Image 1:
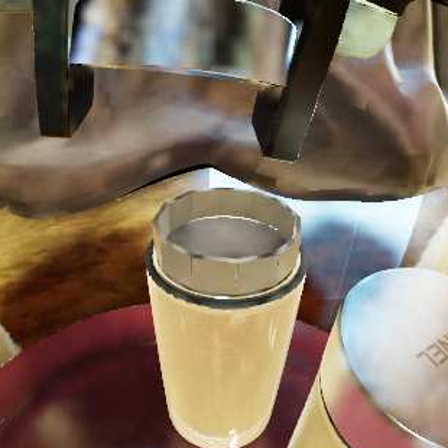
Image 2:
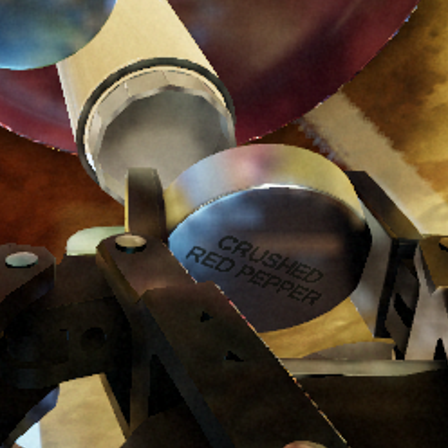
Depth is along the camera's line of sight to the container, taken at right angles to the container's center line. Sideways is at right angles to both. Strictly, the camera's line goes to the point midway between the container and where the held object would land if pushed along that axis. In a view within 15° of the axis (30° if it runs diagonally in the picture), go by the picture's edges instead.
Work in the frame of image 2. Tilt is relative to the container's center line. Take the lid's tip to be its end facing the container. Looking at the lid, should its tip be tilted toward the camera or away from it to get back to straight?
away
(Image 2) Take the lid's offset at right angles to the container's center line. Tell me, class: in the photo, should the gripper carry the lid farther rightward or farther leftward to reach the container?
It should carry it farther leftward.
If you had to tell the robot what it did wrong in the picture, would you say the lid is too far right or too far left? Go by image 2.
I'd say it's too far right.
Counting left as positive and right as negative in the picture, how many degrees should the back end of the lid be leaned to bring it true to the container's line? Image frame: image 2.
-11°
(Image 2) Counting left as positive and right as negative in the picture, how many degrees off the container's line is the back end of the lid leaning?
11°
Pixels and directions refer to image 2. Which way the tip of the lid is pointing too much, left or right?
It points too much to the right.
